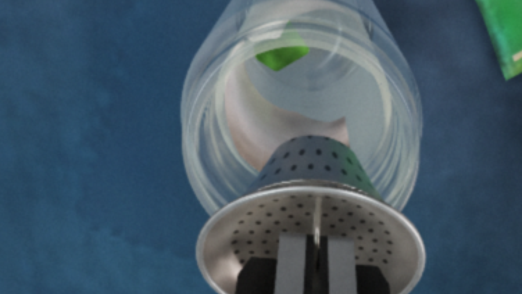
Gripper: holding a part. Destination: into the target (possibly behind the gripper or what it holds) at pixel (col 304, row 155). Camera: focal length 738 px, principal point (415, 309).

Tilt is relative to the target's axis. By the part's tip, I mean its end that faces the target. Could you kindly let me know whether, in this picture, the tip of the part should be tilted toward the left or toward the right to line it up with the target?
The tip should be tilted toward the left.
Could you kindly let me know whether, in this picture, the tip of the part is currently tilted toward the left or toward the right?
The tip is tilted toward the right.
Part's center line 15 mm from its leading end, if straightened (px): (315, 191)
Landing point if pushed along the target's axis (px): (314, 156)
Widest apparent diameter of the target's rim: 213 px
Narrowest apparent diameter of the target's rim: 202 px
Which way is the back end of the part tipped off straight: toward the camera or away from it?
The back end is tipped away from the camera.
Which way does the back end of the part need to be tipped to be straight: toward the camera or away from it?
The back end needs to be tipped toward the camera.
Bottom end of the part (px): (315, 167)
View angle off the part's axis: 46°
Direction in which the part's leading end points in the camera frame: [-0.06, -0.84, 0.54]
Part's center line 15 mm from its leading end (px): (313, 219)
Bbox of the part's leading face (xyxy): [267, 133, 361, 199]
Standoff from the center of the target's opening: 8.2 mm
